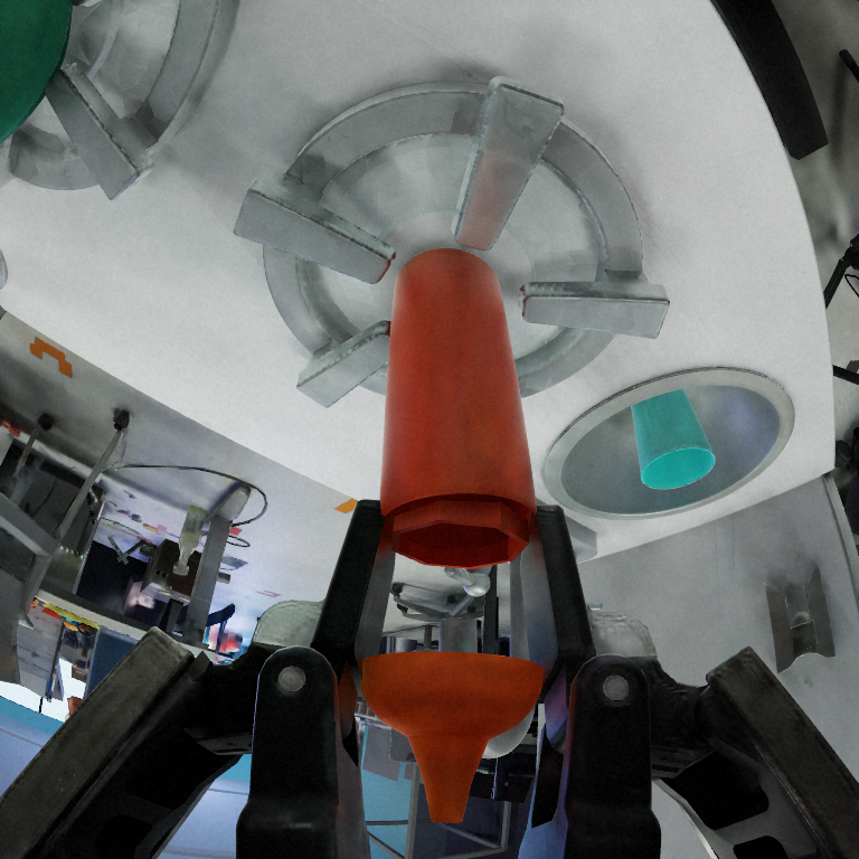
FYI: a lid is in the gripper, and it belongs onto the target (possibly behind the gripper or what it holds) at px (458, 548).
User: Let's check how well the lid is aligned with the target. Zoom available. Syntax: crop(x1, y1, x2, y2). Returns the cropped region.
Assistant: crop(170, 320, 660, 810)
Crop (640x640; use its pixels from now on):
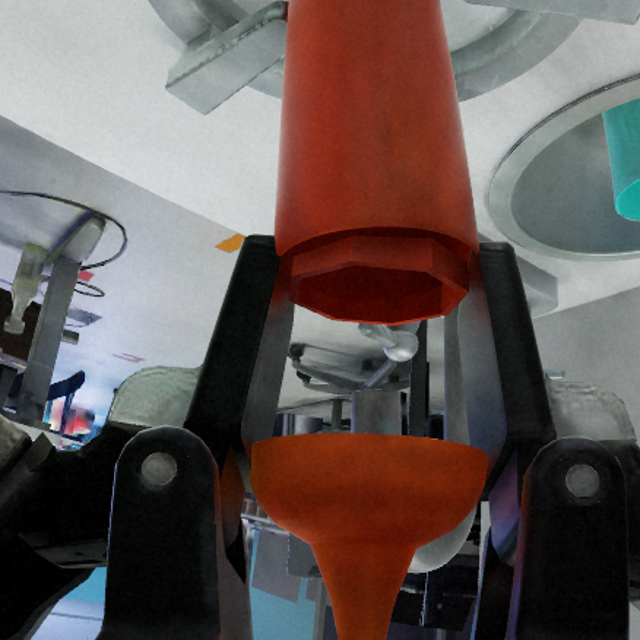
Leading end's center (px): [367, 462]
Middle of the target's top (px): [376, 298]
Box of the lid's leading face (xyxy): [246, 428, 489, 485]
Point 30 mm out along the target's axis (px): [367, 485]
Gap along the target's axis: 26.4 mm
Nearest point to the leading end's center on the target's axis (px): [368, 462]
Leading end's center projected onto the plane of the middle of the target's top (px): [375, 297]

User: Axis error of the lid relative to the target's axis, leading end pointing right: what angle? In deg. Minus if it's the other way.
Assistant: 1

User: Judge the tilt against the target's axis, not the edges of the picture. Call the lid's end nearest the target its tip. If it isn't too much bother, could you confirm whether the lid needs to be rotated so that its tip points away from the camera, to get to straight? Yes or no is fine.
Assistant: No

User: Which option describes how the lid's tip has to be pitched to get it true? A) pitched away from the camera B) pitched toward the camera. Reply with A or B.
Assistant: B
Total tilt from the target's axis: 10°
